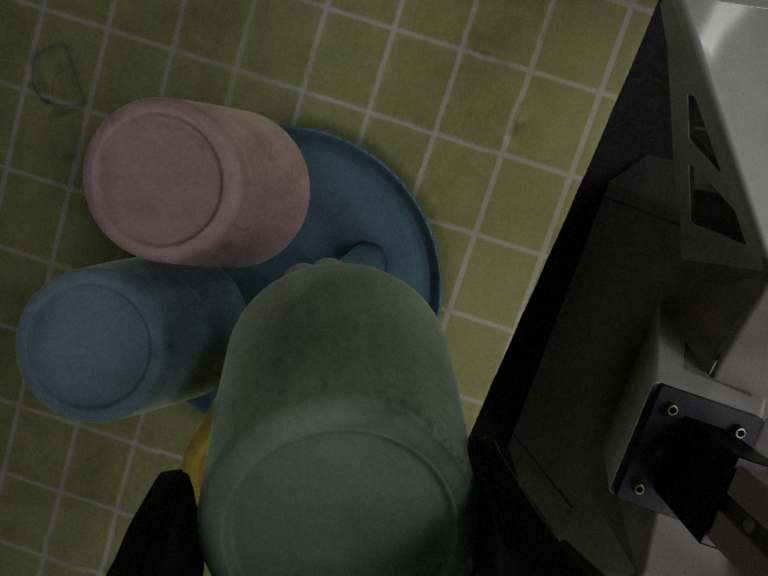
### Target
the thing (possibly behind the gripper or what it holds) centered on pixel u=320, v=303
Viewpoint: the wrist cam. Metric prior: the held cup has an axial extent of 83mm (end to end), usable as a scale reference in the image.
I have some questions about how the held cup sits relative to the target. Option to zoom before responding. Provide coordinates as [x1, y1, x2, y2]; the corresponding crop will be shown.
[150, 136, 590, 576]
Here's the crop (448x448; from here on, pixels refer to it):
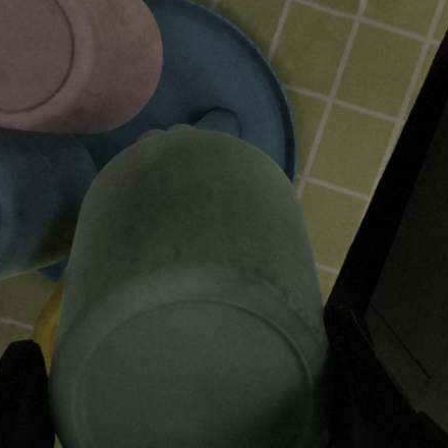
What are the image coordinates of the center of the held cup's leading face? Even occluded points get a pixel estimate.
(193, 240)
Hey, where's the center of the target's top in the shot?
(173, 170)
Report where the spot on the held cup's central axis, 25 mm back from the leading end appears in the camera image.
(192, 274)
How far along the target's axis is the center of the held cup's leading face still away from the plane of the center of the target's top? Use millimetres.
Hard to tell from nearly end-on: roughly 0 to 17 mm. A look from the side would help.
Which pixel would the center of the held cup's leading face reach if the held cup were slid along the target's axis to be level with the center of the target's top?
(197, 231)
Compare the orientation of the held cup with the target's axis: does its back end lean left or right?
right
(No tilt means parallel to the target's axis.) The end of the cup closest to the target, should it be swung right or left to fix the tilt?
It should be swung right.
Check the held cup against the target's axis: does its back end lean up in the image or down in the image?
down
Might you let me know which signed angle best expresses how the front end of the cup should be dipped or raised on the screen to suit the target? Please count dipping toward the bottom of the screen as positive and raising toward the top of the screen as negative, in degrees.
+7°
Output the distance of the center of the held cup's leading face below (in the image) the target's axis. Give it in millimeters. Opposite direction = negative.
21.6
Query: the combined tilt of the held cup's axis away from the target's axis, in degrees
10
